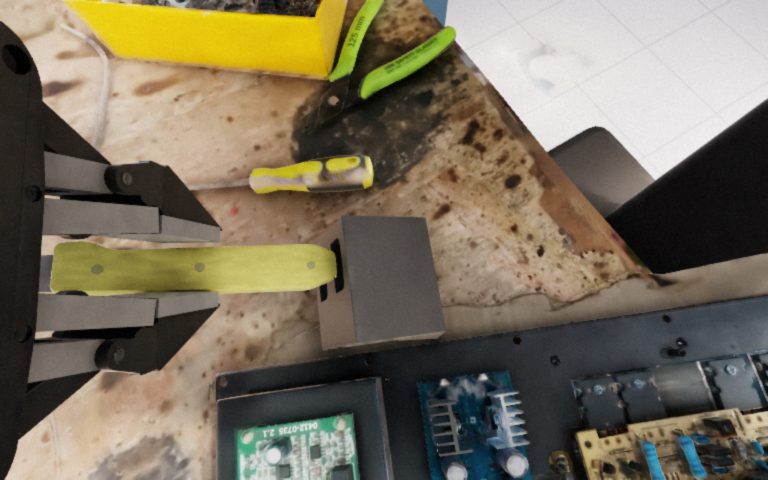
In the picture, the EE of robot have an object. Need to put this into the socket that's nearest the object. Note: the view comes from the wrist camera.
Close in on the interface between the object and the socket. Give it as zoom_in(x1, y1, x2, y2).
zoom_in(210, 160, 400, 350)
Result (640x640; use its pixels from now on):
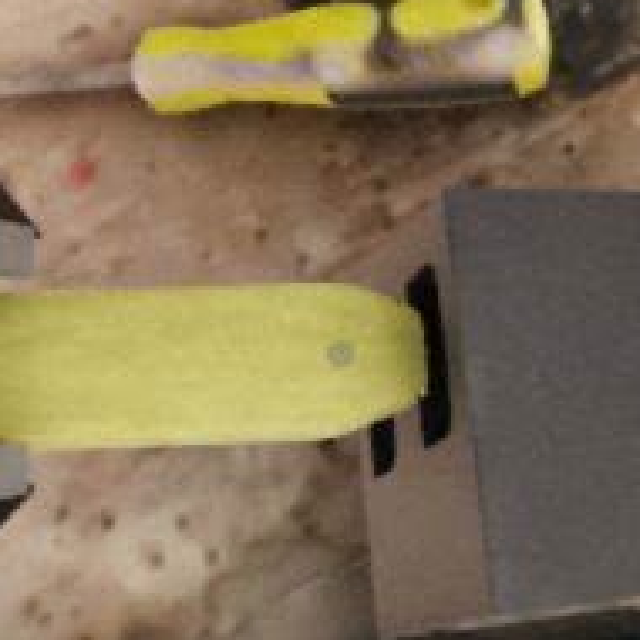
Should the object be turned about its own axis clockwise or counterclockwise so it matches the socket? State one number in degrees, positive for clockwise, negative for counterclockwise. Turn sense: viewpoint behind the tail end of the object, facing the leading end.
-1
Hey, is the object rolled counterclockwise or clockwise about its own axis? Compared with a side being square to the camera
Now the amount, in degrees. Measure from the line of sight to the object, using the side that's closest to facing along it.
counterclockwise, 13°
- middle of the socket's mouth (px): (428, 354)
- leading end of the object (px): (420, 355)
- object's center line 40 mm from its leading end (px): (133, 363)
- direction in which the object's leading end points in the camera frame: [0.91, 0.00, 0.42]
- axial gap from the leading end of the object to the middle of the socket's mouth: 1.2 mm
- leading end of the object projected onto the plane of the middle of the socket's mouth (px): (428, 355)
